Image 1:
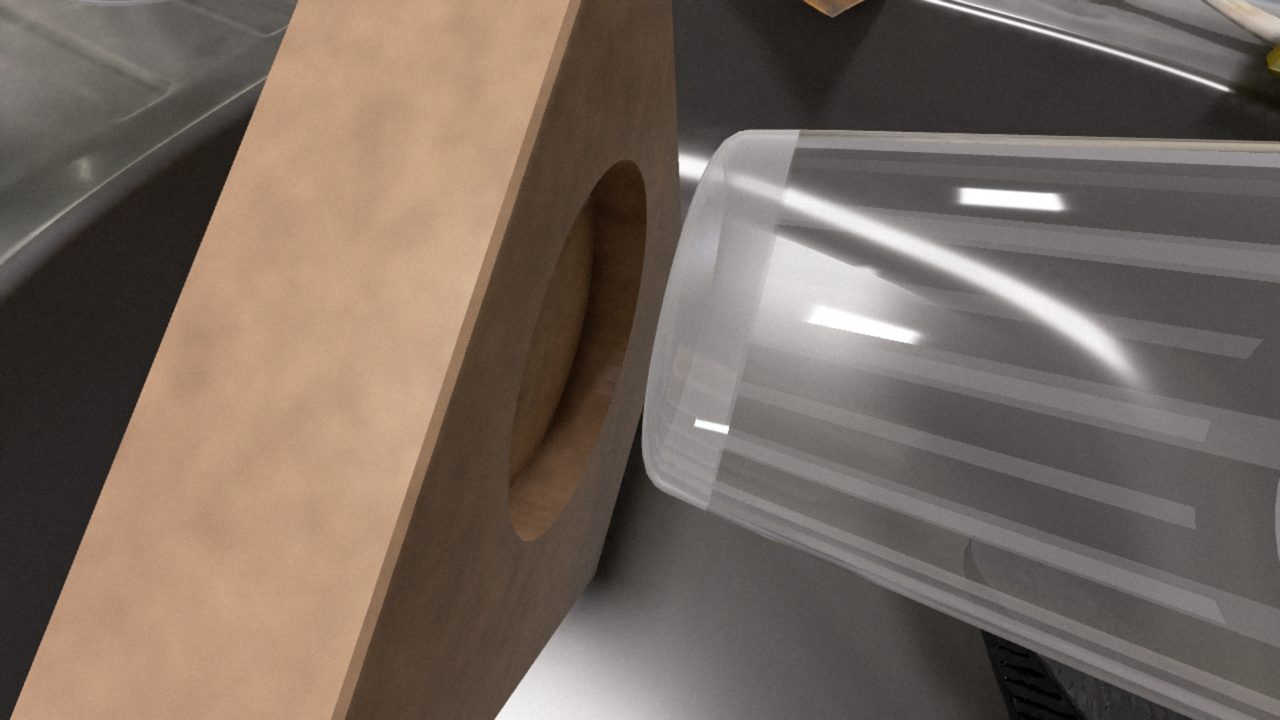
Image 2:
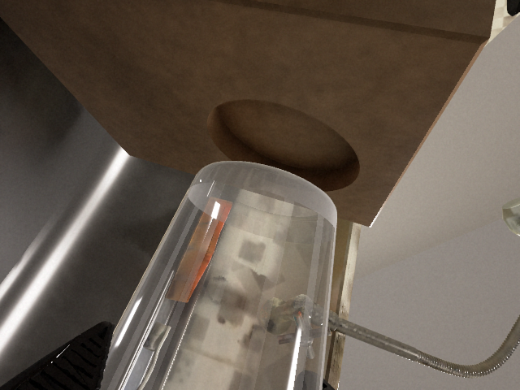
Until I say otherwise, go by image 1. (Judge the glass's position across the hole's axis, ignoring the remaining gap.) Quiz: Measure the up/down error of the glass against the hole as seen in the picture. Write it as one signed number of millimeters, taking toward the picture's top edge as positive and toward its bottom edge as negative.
+11 mm

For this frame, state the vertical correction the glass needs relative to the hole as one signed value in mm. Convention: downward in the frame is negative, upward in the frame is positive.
-11 mm

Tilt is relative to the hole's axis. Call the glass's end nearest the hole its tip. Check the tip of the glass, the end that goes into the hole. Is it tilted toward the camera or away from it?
Away from it

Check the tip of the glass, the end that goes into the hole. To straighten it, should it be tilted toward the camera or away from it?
Toward the camera

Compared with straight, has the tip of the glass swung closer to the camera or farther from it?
farther

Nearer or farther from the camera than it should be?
farther

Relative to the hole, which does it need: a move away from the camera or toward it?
toward

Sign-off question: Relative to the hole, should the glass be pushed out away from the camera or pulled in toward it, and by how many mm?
In toward the camera, 4 mm
